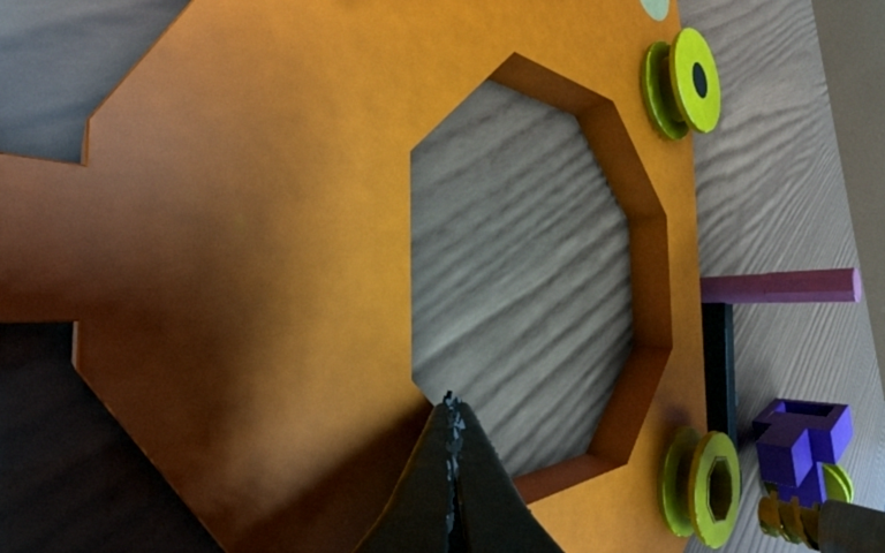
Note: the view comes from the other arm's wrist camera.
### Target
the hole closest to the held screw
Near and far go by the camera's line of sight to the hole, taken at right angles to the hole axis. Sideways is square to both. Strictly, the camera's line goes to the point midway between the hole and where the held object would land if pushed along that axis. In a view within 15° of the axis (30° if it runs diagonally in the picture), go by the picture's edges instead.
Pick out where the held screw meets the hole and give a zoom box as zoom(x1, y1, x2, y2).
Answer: zoom(585, 253, 885, 553)
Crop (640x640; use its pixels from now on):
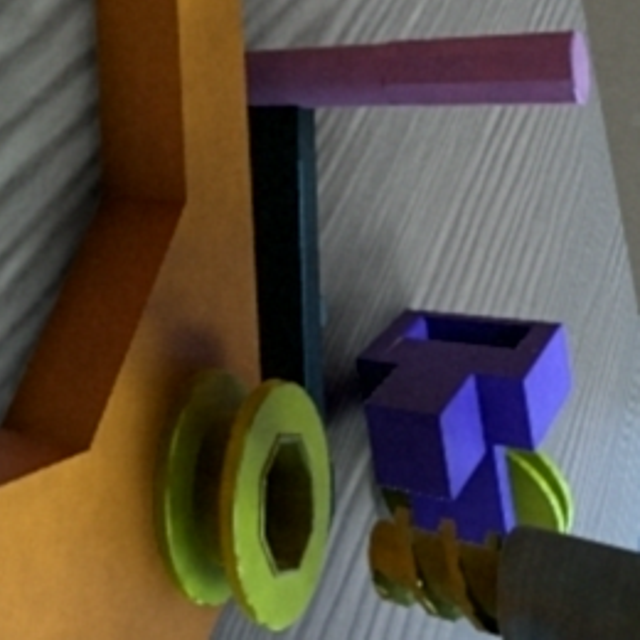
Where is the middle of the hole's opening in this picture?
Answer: (289, 503)
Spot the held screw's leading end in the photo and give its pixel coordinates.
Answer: (377, 549)
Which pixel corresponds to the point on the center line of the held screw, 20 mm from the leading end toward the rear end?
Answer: (570, 605)
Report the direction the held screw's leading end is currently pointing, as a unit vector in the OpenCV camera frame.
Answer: [-0.63, 0.04, 0.77]
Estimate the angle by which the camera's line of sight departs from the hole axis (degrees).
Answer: 70°
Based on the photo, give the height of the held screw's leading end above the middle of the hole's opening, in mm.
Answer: 11.6 mm
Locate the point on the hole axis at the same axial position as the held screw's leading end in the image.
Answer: (382, 527)
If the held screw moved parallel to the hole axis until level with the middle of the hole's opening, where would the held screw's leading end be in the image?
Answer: (284, 523)
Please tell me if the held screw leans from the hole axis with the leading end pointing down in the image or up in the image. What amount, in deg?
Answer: Up, 1°
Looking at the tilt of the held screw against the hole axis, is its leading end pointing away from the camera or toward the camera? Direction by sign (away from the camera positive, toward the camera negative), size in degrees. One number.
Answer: 0
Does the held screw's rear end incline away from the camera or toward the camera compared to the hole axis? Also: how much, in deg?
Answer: 0°
